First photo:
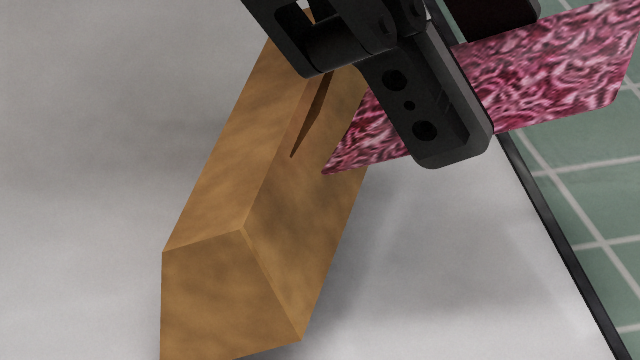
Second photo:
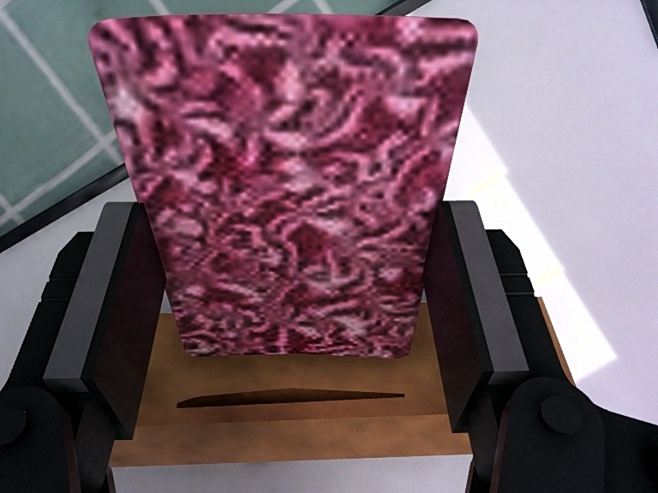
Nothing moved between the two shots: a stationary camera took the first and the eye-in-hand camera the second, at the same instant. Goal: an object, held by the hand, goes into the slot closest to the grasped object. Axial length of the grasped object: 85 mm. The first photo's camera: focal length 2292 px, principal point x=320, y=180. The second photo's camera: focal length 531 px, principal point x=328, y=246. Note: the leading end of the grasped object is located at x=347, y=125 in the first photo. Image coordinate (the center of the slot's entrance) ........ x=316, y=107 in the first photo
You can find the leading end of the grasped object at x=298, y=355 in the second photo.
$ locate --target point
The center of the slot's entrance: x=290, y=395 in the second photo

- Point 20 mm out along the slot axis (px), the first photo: x=379, y=86
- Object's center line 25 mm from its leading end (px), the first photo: x=427, y=103
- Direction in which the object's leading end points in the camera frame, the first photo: [-0.86, 0.22, 0.46]
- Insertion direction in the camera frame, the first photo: [-0.88, 0.27, 0.40]
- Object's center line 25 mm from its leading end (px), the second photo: x=296, y=292
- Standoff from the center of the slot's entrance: 7.2 mm
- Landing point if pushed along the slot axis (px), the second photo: x=301, y=371
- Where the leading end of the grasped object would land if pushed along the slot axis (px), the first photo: x=324, y=132
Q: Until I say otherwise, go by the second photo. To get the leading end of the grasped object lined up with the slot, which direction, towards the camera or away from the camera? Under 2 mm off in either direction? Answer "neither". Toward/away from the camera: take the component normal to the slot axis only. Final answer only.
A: Towards
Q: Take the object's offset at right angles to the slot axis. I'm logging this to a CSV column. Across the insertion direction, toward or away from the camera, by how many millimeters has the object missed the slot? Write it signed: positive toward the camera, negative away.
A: -6.3
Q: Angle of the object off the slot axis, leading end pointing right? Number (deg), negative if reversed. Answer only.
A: -4
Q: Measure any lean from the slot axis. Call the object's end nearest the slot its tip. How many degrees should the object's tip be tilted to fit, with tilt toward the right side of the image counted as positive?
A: 4°
